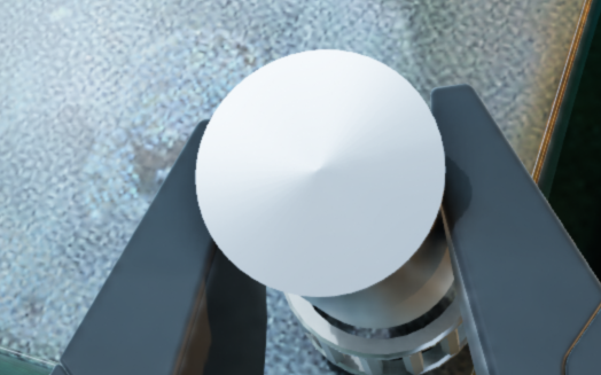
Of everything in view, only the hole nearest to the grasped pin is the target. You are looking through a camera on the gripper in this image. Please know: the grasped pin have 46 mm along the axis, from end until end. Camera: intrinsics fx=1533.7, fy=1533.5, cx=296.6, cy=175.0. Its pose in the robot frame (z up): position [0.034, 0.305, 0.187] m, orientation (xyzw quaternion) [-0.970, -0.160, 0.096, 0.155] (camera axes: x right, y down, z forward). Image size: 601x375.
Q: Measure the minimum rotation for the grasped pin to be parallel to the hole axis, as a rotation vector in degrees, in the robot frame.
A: [-9, -2, 0]
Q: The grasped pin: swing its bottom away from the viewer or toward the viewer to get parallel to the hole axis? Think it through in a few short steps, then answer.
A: If it were straight, the grasped pin would be seen about 18° from end-on
It's seen about 10° from end-on
Its back end leans 18 - 10 = 8° toward the viewer, so its bottom points away from the viewer
Final answer: Toward
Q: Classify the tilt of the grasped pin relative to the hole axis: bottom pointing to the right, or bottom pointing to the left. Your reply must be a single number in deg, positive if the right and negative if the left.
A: 4
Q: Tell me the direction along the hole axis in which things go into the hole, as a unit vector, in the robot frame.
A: [0.00, 0.00, -1.00]
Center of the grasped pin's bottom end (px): [376, 242]
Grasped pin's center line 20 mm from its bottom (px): [355, 216]
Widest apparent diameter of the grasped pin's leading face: 173 px
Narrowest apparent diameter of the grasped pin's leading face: 169 px
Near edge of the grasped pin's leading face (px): [402, 325]
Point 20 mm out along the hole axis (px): [364, 201]
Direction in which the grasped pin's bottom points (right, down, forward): [0.16, 0.18, 0.97]
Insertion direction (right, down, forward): [0.14, 0.33, 0.93]
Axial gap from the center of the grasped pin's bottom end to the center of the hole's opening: 6.0 mm
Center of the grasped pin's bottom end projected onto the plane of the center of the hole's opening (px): [380, 257]
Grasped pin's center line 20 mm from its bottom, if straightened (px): [359, 186]
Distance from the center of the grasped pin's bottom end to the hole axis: 0.3 mm
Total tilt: 9°
